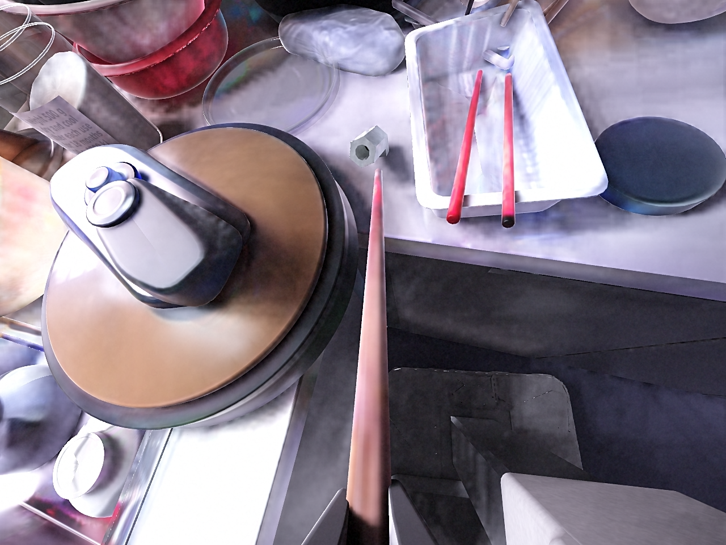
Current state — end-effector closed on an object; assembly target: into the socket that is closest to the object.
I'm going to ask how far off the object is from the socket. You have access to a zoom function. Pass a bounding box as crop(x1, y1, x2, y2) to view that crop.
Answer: crop(320, 140, 420, 240)
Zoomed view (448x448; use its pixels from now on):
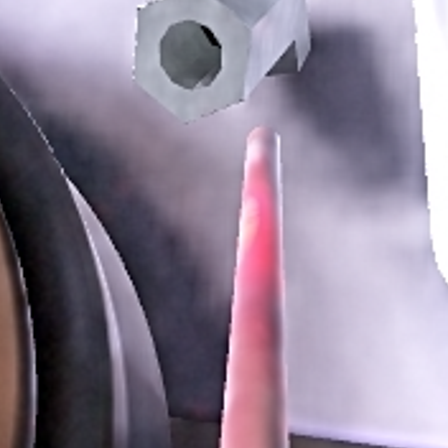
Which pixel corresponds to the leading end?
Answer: (263, 140)
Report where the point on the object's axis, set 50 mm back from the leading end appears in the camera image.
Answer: (260, 243)
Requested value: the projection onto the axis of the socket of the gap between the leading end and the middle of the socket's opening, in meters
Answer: 0.0028 m
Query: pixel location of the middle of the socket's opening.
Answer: (190, 55)
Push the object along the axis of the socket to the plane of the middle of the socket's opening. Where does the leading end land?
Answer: (266, 136)
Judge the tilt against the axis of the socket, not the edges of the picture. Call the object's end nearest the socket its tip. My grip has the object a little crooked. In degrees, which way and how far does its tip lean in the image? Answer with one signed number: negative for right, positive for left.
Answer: 12°
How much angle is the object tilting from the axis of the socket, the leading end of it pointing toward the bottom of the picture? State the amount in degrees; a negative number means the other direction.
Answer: -1
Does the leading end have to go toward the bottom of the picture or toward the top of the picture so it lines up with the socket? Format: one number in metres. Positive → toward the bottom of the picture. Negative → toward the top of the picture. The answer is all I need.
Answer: -0.0139
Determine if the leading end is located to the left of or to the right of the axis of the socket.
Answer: right
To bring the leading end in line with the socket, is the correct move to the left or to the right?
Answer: left
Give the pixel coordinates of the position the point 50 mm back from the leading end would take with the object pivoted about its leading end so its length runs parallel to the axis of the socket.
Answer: (194, 236)
